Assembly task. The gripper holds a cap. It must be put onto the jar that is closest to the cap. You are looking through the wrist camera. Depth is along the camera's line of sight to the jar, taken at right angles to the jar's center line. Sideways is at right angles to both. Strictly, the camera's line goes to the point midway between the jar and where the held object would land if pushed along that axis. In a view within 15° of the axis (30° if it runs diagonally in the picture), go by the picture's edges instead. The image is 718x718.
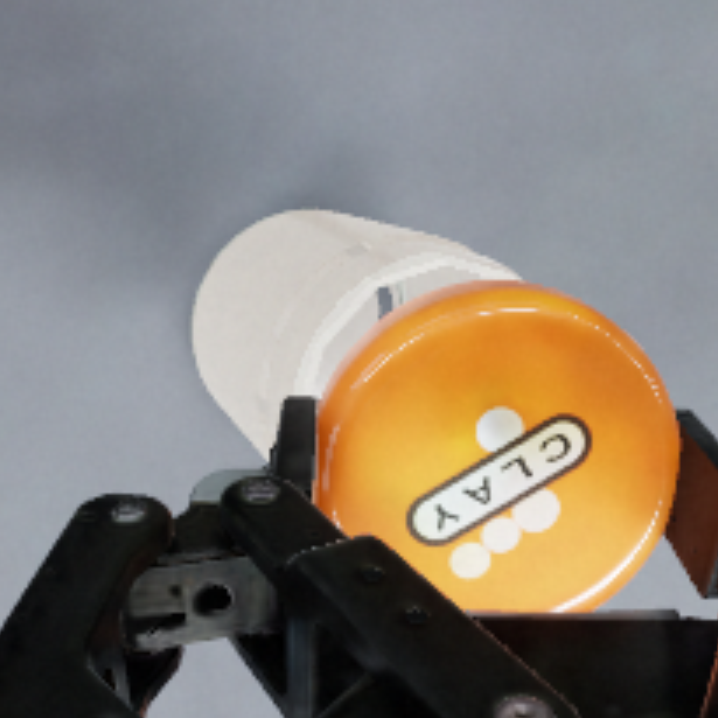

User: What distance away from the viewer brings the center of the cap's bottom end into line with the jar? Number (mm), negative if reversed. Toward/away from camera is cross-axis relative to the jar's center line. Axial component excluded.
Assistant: -4
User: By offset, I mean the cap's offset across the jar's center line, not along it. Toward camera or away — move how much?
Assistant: 4 mm toward the camera.
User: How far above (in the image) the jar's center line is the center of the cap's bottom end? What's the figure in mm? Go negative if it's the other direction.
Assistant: -3
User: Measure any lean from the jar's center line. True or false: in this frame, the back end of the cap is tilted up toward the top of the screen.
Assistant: False
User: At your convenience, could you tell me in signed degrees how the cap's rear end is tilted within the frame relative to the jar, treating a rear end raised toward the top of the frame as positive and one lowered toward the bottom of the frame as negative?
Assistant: -11°
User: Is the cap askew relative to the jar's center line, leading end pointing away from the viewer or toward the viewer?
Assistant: Away
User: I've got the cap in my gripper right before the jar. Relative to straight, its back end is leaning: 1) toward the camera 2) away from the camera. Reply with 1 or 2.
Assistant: 1
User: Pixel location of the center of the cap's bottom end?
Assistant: (491, 459)
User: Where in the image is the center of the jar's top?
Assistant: (439, 407)
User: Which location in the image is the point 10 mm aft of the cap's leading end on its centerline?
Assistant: (500, 478)
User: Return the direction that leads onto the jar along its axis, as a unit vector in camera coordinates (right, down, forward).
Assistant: [-0.34, -0.35, 0.87]
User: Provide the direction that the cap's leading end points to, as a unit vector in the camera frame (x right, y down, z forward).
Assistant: [0.04, -0.36, 0.93]
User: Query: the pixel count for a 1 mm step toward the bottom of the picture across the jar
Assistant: 4.7
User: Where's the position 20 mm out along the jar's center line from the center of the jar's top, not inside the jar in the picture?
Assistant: (488, 438)
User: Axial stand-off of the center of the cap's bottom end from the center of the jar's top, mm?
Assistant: 19 mm
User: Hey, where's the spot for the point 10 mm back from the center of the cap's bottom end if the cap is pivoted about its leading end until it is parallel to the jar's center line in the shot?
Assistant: (518, 477)
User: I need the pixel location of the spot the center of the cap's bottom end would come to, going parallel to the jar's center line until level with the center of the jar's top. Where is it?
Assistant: (445, 428)
